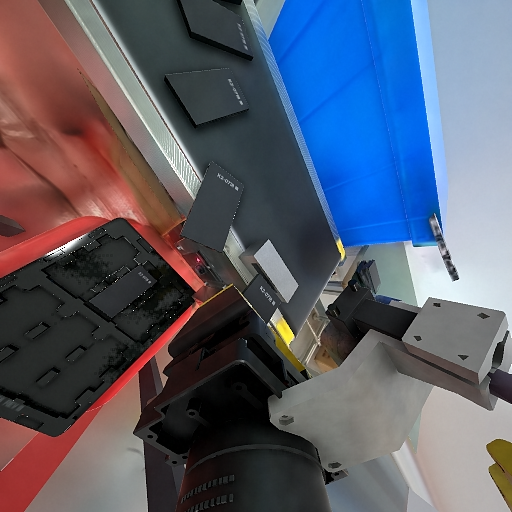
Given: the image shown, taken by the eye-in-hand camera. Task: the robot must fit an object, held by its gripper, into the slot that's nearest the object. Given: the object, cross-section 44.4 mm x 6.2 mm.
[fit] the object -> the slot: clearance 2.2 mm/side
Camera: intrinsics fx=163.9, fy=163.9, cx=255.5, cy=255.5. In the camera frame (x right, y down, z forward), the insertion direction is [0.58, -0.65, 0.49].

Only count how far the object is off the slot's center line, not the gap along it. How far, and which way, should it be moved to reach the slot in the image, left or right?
10.5 mm left
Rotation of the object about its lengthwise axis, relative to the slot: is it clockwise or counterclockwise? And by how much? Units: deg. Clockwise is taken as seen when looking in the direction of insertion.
6 degrees counterclockwise
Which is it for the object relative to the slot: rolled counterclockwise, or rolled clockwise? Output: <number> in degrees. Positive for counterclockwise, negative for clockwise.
6
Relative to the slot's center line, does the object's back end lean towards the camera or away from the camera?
Towards
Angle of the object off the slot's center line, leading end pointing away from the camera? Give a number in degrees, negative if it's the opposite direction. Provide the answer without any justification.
4
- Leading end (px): (269, 287)
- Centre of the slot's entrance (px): (264, 278)
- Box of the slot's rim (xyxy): [250, 263, 278, 293]
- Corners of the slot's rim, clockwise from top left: (250, 263), (256, 263), (278, 293), (272, 292)
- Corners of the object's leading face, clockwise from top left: (256, 273), (259, 273), (282, 300), (278, 300)
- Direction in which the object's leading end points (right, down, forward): [0.56, -0.62, 0.55]
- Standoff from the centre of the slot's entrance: 0.55 cm
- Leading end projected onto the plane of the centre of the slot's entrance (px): (272, 284)
